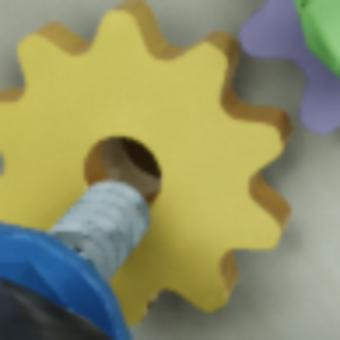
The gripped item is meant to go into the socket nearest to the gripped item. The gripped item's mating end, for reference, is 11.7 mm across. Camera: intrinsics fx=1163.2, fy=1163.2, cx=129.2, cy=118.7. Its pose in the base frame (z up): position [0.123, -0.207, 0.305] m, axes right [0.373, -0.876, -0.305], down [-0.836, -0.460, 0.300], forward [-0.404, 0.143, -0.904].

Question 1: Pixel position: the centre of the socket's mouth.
(121, 175)

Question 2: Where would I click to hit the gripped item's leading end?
(121, 210)

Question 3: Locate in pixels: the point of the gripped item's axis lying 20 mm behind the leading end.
(77, 262)

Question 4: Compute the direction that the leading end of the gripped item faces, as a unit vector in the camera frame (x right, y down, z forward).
[0.31, -0.31, 0.90]

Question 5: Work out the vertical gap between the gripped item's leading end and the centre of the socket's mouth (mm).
2.7

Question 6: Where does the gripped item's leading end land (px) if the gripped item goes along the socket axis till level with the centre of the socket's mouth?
(126, 204)

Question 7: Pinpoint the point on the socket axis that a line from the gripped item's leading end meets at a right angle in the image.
(116, 181)

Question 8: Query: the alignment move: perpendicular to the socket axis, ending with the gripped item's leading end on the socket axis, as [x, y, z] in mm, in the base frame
[4.3, 2.6, 0.0]

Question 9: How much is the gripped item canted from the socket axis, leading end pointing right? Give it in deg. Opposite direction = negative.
0

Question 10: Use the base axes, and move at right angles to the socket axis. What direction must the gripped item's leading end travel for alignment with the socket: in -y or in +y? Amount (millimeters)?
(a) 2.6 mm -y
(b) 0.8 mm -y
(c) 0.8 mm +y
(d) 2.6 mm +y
d

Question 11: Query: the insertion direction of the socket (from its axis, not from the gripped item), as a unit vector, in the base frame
[0.00, 0.00, -1.00]

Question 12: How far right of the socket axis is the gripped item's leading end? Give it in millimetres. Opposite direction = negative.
0.7

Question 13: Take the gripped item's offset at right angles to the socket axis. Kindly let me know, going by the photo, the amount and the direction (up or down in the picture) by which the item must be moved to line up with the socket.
Up, 5.0 mm

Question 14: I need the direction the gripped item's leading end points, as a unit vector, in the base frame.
[0.01, 0.00, -1.00]
